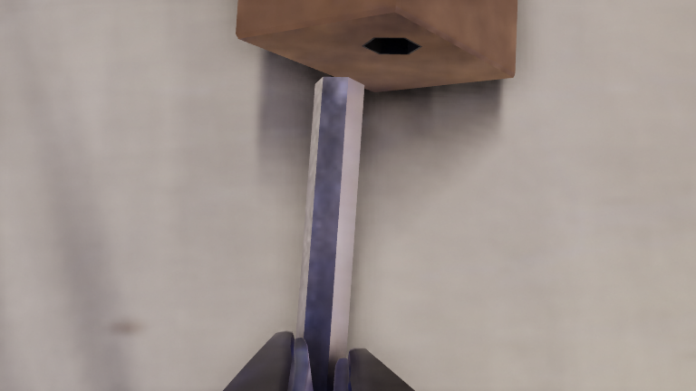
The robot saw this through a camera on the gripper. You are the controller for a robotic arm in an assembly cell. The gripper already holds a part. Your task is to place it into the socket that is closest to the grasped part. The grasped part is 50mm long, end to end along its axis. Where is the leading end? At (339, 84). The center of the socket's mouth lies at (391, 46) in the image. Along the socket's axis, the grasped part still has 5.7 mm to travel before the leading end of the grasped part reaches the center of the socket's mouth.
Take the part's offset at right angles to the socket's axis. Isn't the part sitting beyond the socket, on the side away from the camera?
No

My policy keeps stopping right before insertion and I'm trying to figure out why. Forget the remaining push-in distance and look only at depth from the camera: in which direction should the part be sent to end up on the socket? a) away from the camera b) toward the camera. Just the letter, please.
a

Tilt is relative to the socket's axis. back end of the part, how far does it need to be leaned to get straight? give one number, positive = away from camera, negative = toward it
+3°

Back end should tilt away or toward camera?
away

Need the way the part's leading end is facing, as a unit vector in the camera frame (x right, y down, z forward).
[0.07, -0.99, 0.16]

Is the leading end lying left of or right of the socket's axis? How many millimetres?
5.6 mm left

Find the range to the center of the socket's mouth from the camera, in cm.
9.7 cm

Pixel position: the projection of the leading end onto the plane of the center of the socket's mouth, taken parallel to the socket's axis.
(342, 34)
